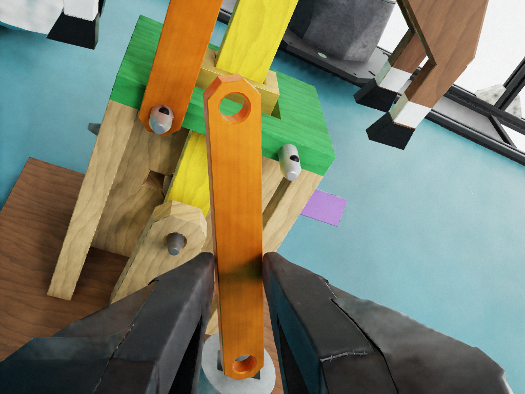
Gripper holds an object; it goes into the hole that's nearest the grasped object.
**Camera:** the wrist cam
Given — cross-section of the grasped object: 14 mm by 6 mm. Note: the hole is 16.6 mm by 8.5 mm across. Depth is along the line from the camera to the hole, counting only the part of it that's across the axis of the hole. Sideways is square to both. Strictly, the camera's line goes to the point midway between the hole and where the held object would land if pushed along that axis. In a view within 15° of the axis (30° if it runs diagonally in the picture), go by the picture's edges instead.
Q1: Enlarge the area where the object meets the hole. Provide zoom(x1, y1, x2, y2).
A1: zoom(170, 214, 350, 394)
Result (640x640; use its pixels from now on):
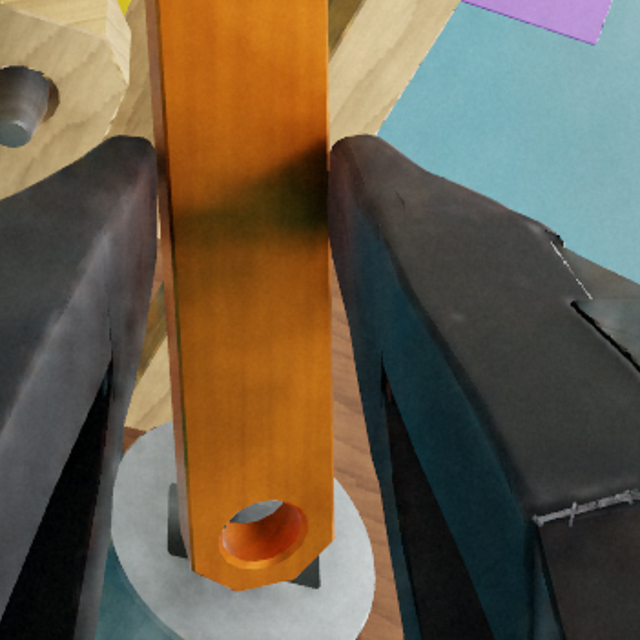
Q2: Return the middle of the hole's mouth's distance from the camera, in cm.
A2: 20.3 cm
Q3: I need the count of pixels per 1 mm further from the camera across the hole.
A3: 7.7
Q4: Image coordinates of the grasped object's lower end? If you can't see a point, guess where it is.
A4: (258, 564)
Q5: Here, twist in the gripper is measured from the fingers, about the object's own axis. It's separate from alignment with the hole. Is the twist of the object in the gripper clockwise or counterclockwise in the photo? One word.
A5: counterclockwise
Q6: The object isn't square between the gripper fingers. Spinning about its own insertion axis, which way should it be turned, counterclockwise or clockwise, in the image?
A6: clockwise
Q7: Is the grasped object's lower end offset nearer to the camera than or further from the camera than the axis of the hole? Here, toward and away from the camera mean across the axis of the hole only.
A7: Nearer
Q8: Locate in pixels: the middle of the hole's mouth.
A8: (244, 535)
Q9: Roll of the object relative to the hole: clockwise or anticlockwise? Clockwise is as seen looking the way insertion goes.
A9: Anticlockwise
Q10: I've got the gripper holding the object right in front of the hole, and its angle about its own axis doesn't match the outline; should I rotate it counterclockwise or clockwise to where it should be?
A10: Rotate it 11.1° clockwise.
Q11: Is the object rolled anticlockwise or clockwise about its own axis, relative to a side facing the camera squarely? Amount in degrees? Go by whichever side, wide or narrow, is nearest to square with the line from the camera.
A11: Anticlockwise, 11.8°
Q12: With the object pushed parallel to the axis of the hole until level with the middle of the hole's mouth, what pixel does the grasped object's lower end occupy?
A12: (243, 585)
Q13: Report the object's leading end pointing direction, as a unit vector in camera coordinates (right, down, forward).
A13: [0.01, 0.87, 0.49]
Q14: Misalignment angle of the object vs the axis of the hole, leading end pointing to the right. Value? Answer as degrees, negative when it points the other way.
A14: 25.7
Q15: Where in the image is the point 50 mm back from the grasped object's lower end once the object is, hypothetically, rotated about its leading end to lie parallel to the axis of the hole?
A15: (496, 228)
